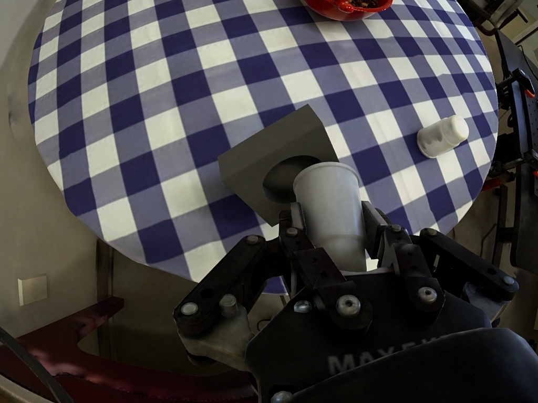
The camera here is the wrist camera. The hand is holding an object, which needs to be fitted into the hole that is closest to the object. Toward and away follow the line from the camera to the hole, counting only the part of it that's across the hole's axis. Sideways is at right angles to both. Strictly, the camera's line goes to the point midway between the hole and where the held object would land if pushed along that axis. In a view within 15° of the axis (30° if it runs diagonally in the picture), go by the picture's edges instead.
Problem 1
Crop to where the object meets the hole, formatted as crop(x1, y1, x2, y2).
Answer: crop(170, 70, 420, 320)
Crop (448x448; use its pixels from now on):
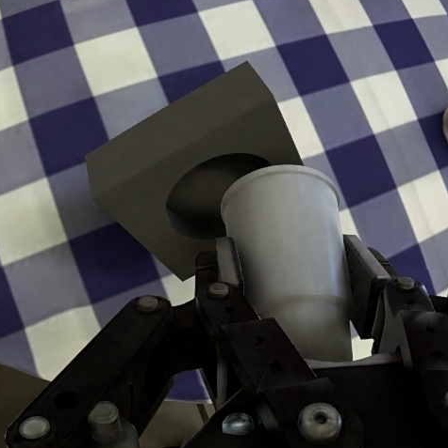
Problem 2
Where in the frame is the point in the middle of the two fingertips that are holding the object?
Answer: (284, 257)
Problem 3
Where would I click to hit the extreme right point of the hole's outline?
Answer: (277, 173)
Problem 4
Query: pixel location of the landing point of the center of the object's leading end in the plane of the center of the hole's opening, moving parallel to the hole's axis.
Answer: (264, 177)
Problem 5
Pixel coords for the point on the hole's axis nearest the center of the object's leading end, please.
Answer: (236, 228)
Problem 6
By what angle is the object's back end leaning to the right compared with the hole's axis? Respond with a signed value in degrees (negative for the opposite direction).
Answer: -16
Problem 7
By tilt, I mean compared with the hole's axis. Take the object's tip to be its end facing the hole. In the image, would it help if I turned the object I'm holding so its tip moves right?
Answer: No
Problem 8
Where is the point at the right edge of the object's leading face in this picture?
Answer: (337, 190)
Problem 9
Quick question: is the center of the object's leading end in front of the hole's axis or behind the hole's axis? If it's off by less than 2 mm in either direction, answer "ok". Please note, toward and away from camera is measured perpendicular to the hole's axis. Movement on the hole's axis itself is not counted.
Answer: ok
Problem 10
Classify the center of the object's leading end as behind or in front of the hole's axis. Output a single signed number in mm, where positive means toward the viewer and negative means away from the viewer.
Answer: 1.3
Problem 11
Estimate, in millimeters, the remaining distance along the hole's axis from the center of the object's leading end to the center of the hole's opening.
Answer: 15.9 mm
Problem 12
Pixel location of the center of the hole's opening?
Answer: (223, 199)
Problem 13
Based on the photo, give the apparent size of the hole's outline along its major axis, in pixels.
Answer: 120
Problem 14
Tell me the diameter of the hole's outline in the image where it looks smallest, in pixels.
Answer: 78
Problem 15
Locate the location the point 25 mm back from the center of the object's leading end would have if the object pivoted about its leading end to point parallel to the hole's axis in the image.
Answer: (306, 255)
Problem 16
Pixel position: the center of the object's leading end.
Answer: (280, 204)
